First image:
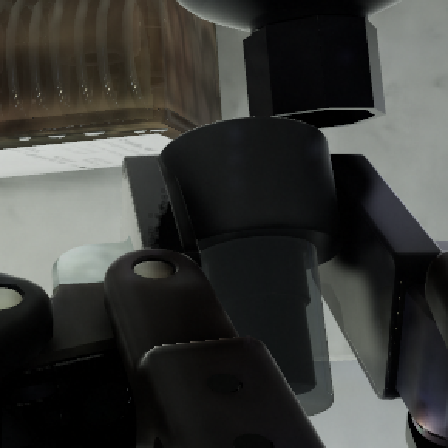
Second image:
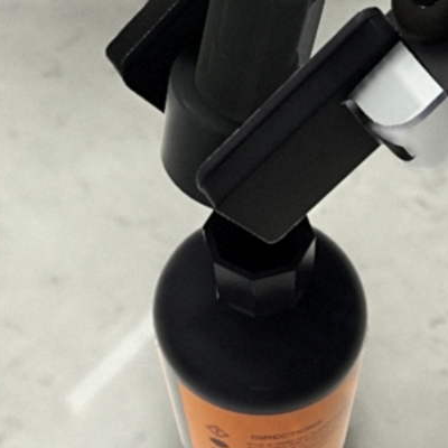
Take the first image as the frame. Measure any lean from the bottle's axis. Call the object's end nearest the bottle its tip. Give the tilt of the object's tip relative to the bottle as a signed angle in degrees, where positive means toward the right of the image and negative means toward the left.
-3°
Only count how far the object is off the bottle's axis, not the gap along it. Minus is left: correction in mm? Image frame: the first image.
11.8 mm
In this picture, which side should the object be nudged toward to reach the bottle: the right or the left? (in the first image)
It should be nudged toward the right.
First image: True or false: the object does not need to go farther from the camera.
False
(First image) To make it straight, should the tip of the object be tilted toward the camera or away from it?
The tip should be tilted 16° toward the camera.
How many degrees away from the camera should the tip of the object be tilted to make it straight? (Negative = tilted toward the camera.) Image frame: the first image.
-16°
